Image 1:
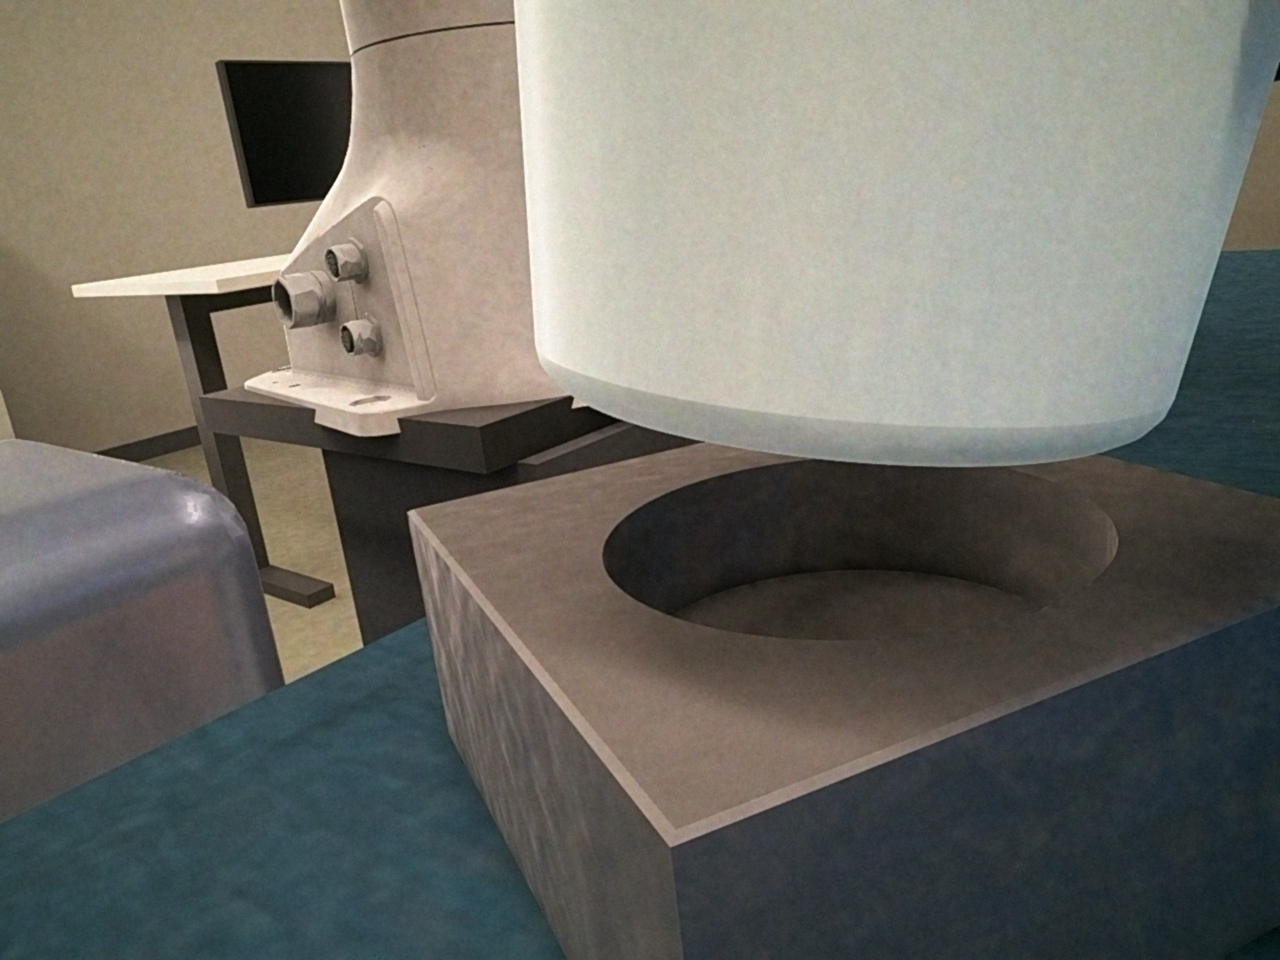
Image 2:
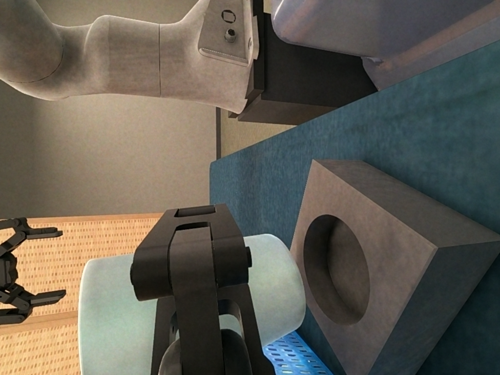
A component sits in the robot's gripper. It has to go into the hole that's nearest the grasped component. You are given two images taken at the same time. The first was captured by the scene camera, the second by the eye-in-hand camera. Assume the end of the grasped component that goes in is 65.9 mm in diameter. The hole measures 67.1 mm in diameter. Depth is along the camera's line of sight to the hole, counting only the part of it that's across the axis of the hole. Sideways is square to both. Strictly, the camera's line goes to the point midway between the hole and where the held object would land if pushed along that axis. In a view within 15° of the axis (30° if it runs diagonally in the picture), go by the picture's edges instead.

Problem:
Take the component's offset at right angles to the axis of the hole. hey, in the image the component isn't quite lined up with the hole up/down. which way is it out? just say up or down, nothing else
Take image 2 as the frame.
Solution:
down
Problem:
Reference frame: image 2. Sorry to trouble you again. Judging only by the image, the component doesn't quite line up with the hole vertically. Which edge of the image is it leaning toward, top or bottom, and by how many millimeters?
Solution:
Bottom, 2.9 mm
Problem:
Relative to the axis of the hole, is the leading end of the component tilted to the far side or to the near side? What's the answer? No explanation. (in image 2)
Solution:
far side
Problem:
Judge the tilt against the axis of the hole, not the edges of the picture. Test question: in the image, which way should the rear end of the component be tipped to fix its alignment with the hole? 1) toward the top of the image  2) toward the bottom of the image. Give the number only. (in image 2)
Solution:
1
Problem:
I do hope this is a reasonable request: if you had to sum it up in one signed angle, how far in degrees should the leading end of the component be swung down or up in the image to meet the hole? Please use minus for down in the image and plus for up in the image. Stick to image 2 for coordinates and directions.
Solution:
-8.7°
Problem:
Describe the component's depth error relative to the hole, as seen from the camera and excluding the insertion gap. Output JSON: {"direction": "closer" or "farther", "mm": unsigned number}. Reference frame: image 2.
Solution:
{"direction": "farther", "mm": 24.4}
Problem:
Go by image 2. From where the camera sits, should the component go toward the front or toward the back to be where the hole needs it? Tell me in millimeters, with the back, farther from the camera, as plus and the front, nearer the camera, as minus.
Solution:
-24.4 mm
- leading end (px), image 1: (833, 390)
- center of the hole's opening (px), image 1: (845, 527)
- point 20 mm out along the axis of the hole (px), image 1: (838, 384)
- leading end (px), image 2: (280, 278)
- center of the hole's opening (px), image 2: (330, 267)
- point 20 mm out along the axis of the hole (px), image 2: (302, 270)
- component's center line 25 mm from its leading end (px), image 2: (247, 289)
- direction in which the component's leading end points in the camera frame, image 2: [0.91, -0.14, 0.40]
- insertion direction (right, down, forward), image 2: [0.95, -0.01, 0.31]
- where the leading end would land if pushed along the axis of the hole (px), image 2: (311, 274)
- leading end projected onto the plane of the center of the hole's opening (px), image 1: (845, 604)
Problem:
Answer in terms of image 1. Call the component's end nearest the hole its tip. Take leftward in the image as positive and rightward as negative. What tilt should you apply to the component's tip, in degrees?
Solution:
-9.0°
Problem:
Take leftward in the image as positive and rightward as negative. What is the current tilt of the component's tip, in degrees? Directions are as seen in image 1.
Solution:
9.0°
